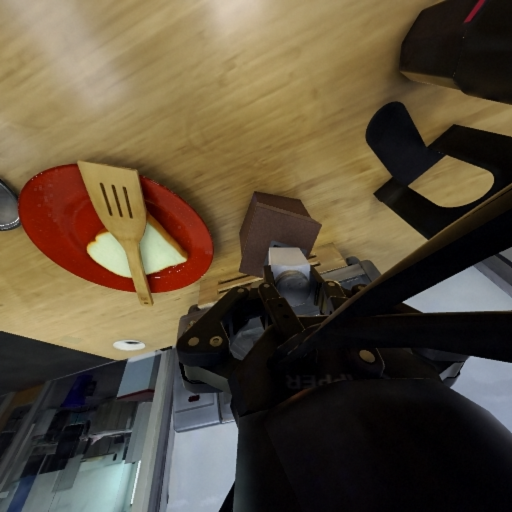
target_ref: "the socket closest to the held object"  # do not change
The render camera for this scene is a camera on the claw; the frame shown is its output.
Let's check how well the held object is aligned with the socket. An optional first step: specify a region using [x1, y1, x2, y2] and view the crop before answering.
[210, 200, 330, 320]
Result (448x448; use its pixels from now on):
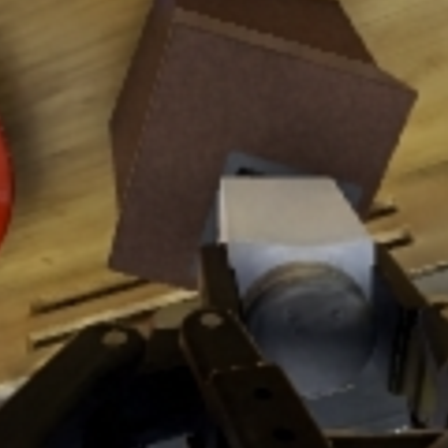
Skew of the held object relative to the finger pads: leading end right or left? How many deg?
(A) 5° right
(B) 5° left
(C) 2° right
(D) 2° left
C
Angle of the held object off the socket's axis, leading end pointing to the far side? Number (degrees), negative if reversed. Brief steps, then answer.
If it were straight, the held object would be seen about 24° from end-on
It's seen about 22° from end-on
Its tail end leans 24 - 22 = 2° to the near side, so its leading end points to the far side
Final answer: 2
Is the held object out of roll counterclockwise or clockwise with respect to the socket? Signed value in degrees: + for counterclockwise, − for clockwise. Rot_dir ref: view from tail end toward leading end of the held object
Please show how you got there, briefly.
Across its leading end, its midline runs from (218, 229) to (328, 230)
Matched to the socket, that would run from (221, 215) to (324, 243)
So it's rolled about 16° counterclockwise
Final answer: 16
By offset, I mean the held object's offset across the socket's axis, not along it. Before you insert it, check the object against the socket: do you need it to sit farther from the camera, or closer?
Farther
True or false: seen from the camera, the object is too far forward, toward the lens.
True
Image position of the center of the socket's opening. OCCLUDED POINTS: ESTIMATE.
(274, 232)
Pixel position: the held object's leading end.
(273, 229)
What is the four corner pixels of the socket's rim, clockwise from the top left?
(238, 165), (347, 196), (307, 295), (204, 268)
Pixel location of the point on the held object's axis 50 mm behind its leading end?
(297, 305)
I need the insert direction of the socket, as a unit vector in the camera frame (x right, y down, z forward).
[0.02, -0.36, 0.93]
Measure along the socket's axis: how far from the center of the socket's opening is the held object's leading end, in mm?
Can't tell exactly at this size: about 0 to 25 mm. A closer look would help.
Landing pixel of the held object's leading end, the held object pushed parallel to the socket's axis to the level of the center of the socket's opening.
(266, 206)
